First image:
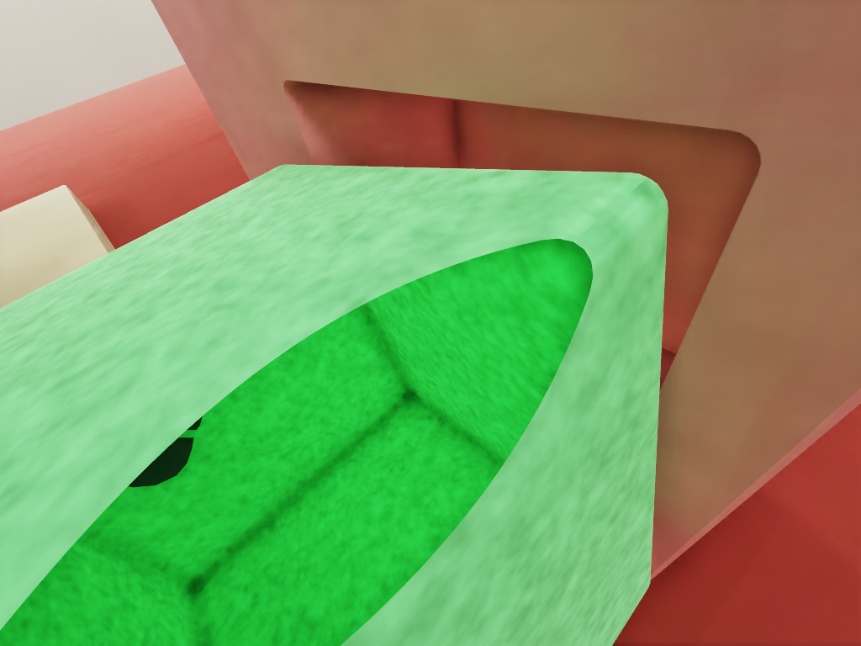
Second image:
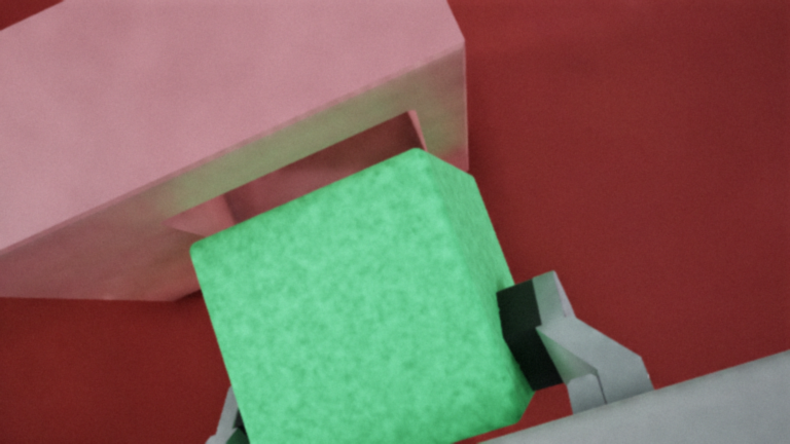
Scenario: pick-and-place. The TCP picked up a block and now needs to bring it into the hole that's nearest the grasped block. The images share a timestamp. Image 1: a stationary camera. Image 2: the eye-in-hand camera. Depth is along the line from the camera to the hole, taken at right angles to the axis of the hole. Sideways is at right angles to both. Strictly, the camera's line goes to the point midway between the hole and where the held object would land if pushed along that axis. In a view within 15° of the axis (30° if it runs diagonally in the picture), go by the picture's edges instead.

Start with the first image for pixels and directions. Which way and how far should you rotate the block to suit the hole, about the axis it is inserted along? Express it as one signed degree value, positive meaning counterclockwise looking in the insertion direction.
-11.7°

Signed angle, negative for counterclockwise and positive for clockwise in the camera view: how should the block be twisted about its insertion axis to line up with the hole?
11.7°

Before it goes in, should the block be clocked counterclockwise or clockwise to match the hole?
clockwise

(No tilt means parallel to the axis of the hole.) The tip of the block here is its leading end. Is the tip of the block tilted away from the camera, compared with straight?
No

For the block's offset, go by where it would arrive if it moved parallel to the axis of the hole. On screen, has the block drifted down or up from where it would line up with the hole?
Down

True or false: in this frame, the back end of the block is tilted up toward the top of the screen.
True

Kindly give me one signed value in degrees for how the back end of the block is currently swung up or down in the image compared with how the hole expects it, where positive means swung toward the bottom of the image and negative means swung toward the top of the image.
-2.4°

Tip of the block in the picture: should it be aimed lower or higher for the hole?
higher
